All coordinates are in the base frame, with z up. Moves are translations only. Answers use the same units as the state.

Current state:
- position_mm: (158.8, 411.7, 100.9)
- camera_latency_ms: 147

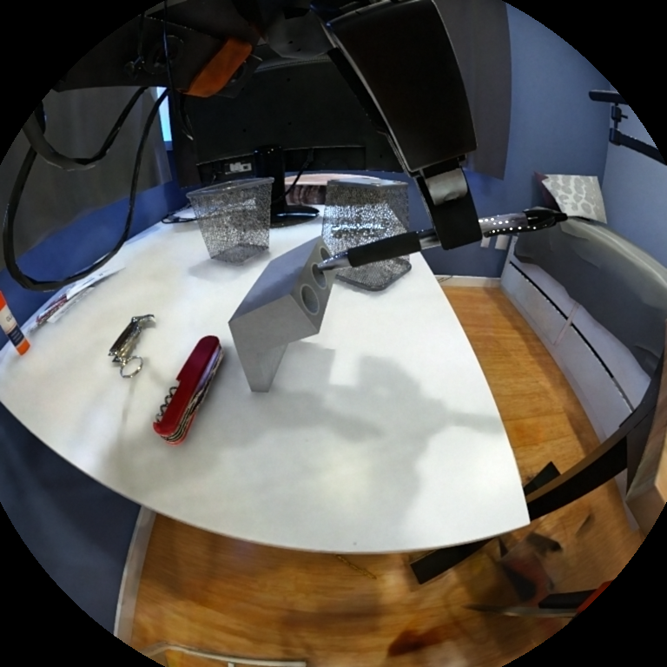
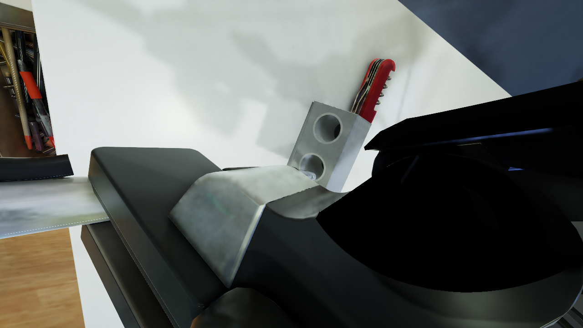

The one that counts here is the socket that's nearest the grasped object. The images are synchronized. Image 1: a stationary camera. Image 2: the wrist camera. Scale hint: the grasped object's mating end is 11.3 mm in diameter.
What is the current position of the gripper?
(158.8, 411.7, 100.9)
